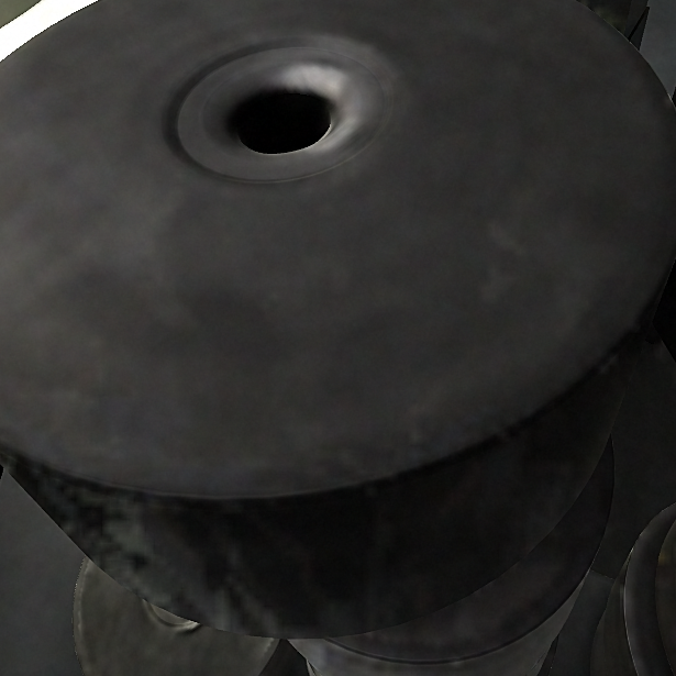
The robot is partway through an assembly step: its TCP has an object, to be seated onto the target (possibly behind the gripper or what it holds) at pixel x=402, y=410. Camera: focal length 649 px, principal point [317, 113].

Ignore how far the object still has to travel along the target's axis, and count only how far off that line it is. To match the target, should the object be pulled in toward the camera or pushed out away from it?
Pushed out
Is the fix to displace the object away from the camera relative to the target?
Yes
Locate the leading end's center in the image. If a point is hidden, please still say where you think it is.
[313, 285]
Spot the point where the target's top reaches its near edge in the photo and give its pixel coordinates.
[440, 664]
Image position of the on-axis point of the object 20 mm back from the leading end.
[298, 205]
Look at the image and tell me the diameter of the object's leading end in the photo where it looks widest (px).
603
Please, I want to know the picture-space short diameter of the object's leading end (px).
524
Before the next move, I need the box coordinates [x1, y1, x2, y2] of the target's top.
[207, 254, 615, 661]
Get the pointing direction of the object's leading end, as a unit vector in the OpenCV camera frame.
[0.11, 0.77, 0.62]
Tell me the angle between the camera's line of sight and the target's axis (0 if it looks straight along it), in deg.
27
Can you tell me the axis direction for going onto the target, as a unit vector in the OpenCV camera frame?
[0.11, 0.78, 0.62]
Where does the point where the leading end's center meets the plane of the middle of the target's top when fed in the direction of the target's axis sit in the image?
[344, 457]
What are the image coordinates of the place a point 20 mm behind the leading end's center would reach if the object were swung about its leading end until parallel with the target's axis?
[298, 205]
